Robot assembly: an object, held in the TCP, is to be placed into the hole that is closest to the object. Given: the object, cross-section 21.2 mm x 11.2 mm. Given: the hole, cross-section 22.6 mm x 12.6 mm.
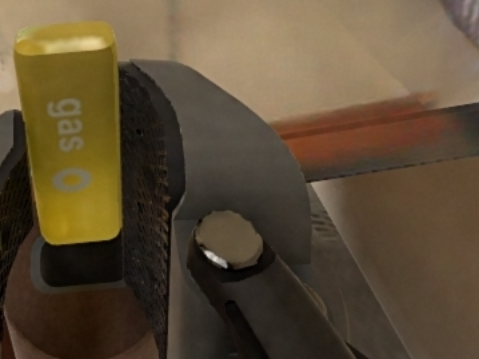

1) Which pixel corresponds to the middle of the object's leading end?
(81,225)
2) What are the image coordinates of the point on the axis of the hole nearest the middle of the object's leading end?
(83,250)
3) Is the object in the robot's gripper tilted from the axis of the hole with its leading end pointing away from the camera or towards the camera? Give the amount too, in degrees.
0 degrees
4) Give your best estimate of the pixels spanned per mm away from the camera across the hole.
4.0
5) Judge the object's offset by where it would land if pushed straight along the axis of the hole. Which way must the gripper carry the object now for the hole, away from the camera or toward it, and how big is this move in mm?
Toward the camera, 6.6 mm.
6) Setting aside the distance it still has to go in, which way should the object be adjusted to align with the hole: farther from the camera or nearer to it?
Nearer
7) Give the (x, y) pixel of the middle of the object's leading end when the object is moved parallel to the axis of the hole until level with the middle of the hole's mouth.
(82,232)
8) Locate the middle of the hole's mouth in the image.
(84,257)
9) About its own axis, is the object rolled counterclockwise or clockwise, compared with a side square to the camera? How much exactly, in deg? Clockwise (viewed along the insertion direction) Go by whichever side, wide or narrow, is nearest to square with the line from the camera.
clockwise, 1 degree
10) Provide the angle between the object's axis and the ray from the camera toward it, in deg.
34 degrees
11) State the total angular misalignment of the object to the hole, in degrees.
0 degrees
